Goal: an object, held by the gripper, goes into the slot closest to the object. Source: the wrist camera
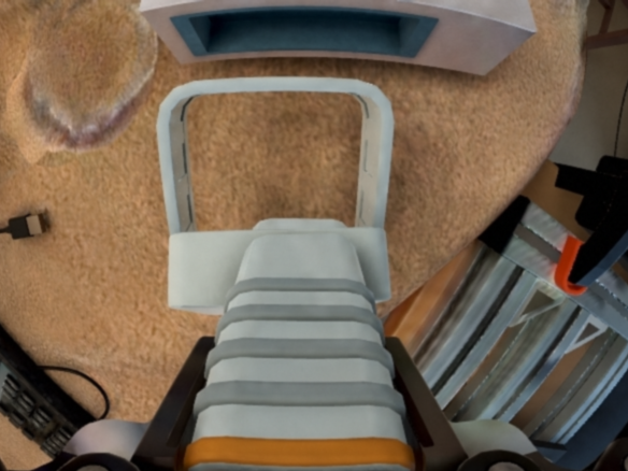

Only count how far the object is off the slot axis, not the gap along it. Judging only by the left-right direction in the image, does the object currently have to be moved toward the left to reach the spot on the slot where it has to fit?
No
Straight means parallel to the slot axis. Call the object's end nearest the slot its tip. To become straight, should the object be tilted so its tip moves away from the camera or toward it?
It should be tilted so its tip moves away from the camera.
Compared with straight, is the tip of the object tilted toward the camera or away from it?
The tip is tilted 24° toward the camera.
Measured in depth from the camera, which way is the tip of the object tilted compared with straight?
Toward the camera
